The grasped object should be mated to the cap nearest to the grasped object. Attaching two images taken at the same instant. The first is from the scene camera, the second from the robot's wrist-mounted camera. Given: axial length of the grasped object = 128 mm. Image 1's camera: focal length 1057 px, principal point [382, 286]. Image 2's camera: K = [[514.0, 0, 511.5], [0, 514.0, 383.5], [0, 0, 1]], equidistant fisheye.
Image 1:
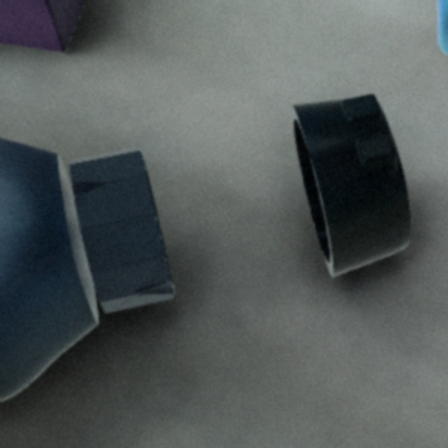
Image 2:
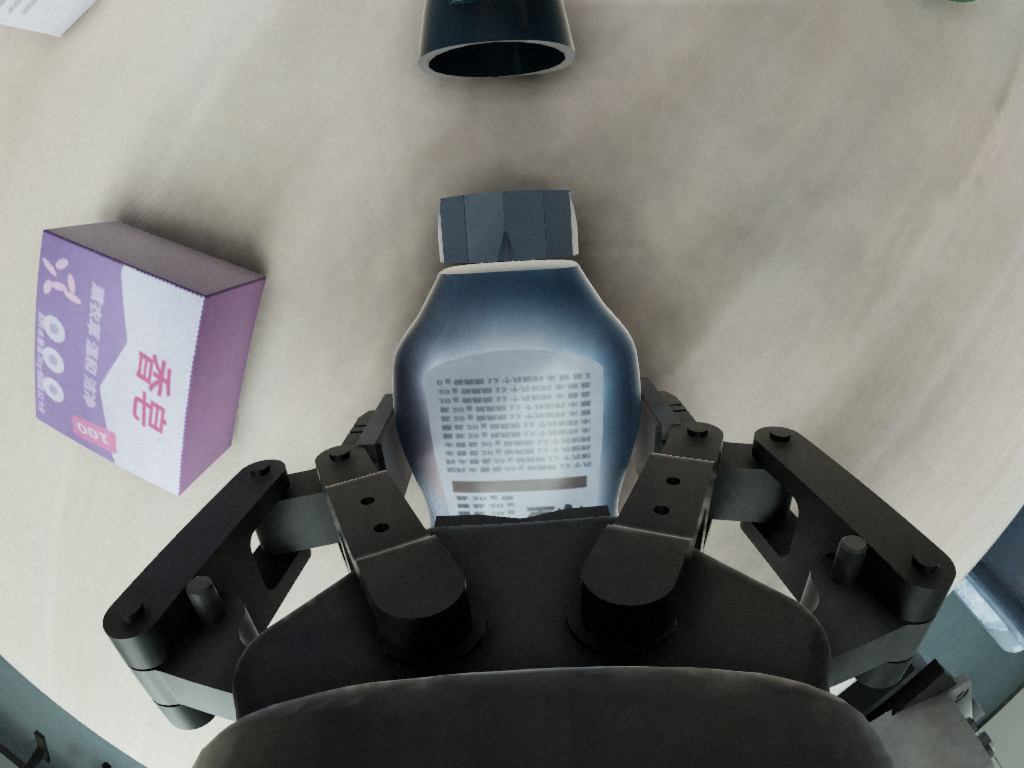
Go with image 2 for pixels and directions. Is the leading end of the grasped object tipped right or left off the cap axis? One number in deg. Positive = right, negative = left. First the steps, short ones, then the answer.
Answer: Leading end at [505, 194]
50 mm back along its center line: [516, 384]
If it were straight, that would be at [515, 381]
The difference has a component of 0.1 px right
At about 3.69 px/mm, that's 0.1 / 3.69 = 0.0 mm
Its tail end leans asin(0.0 / 50) = 0° that way
Answer: 0
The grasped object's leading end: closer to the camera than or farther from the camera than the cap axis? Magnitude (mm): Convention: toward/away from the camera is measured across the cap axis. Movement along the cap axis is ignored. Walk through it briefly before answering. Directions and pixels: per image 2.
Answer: Image 2: leading end at [505, 194], cap at [496, 61]
Image 1: leading end at [159, 222], cap at [311, 191]
Let g be the gap along the axis, d the offset away from image 2's camera, and s the offset to the right in image 2
s ≈ 0.1 mm
In image 2 it looks 34.0 mm out along the axis: 0.96 g + 0.27 d = 34.0
In image 1 it looks -1.0 mm across the axis (down is positive): 0.57 d + 0.82 s = -1.0
Solving: g = 36.0 mm, d = -1.9 mm
Answer: 1.9 mm closer
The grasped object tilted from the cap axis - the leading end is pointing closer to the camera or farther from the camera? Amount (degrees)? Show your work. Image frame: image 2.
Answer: If it were straight, the grasped object would be seen about 90° from end-on
It's seen about 86° from end-on
Its tail end leans 90 - 86 = 4° closer to the camera, so its leading end points farther from the camera
Answer: 4° farther
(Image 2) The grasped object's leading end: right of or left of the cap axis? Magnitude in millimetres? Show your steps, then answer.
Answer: Leading end at [505, 194], cap at [496, 61]
Gap along the axis ≈ 35.8 mm
Pushed straight in, it lands at [497, 59]
Its miss has a component of 0.4 px right
Scale that way ≈ 3.98 px/mm
Offset = 0.4 / 3.98 = 0.1 mm
Answer: 0.1 mm right
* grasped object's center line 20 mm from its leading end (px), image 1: [70, 240]
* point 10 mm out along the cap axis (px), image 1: [270, 201]
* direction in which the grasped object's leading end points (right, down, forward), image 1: [0.96, -0.21, 0.18]
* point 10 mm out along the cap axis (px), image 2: [498, 97]
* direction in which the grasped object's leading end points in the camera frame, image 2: [-0.06, -0.95, -0.30]
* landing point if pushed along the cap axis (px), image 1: [311, 186]
